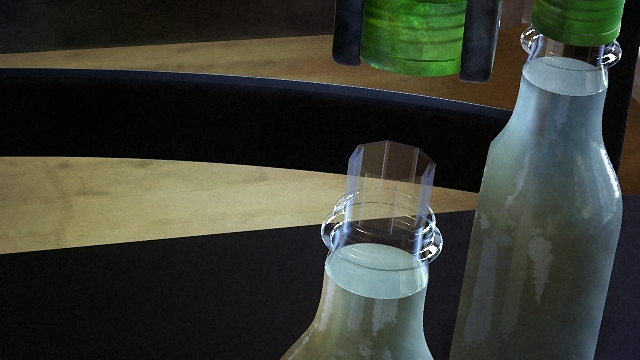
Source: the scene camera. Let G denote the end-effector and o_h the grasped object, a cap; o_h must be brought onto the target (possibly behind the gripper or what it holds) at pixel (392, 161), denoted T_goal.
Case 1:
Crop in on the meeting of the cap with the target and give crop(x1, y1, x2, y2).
crop(210, 0, 510, 300)
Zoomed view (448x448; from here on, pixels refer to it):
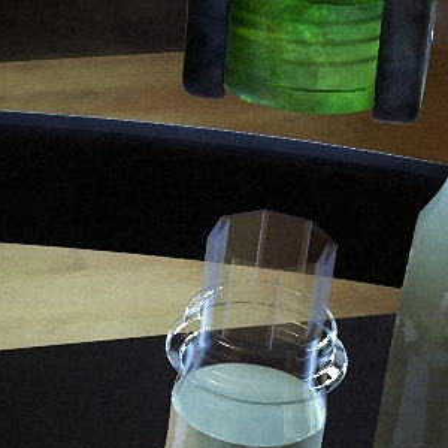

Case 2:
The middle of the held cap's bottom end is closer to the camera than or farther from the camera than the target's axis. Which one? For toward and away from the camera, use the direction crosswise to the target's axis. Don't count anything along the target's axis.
Farther

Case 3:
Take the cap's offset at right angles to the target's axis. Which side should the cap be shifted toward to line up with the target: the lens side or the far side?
the lens side

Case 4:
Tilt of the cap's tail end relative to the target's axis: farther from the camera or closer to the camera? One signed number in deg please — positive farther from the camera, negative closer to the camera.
9.1

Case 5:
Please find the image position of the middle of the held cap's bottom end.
[301, 89]

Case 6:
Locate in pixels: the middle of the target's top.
[272, 240]

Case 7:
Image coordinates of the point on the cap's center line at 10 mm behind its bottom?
[308, 26]

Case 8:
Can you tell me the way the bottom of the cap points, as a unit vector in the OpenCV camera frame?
[-0.09, 0.94, 0.34]

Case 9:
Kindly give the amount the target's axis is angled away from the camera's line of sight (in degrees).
61.7

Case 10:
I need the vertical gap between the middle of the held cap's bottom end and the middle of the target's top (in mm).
26.0

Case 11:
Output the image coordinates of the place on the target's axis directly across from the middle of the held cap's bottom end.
[293, 93]

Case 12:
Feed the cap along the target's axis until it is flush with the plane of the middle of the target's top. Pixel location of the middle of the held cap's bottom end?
[280, 236]

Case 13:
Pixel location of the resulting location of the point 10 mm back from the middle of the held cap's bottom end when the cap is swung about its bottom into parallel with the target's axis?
[310, 30]
